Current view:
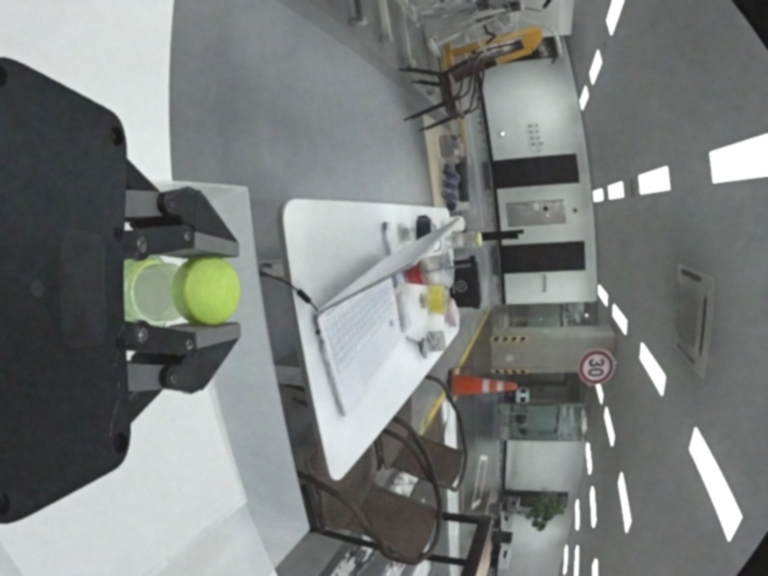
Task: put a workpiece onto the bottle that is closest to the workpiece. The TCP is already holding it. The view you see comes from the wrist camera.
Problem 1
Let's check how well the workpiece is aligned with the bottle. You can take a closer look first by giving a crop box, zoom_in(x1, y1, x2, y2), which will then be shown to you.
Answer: zoom_in(100, 200, 250, 350)
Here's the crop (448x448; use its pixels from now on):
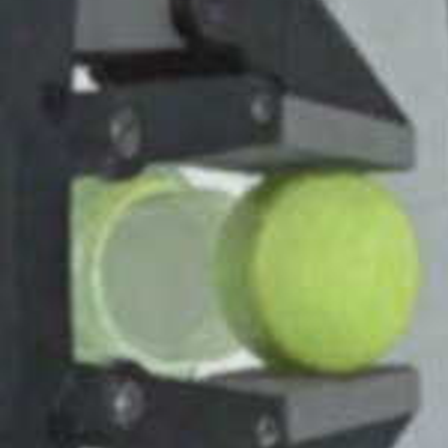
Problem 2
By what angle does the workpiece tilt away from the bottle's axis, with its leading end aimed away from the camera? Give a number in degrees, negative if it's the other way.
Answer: 9
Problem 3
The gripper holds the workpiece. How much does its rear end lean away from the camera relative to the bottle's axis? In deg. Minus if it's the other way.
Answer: -9
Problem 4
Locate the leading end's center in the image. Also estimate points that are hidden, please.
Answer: [300, 271]
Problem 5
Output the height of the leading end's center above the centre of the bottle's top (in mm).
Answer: 8.0 mm
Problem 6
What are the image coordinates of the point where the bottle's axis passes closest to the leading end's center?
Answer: [237, 272]
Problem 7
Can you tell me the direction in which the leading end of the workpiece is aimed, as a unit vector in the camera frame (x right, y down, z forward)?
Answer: [-0.84, 0.02, 0.54]
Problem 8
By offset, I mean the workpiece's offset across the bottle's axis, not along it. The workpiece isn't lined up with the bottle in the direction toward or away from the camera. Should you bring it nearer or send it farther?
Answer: Nearer
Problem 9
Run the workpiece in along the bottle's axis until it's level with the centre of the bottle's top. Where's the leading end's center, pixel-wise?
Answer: [269, 272]
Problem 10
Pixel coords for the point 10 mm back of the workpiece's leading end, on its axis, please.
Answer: [333, 270]
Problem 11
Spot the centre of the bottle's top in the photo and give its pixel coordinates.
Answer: [207, 274]
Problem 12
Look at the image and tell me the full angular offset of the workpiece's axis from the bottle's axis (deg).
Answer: 9°
